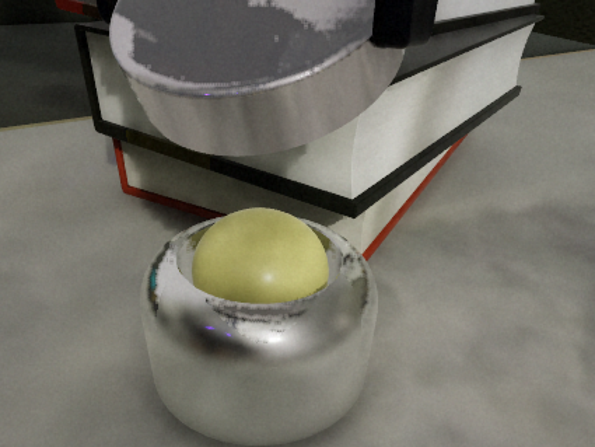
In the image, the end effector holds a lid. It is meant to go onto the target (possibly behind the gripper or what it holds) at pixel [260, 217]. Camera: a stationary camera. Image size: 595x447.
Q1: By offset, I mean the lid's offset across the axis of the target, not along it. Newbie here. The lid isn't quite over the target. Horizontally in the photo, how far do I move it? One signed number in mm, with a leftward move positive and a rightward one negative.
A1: +1.6 mm

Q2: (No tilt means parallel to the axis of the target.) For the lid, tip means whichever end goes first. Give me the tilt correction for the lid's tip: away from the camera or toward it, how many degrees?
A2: Toward the camera, 23°

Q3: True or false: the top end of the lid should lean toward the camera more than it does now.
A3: False

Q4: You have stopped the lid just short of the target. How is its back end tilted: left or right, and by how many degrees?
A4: Left, 14°

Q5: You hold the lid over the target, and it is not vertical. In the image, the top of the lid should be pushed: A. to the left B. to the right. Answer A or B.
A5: B

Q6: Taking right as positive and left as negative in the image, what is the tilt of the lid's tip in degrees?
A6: 14°
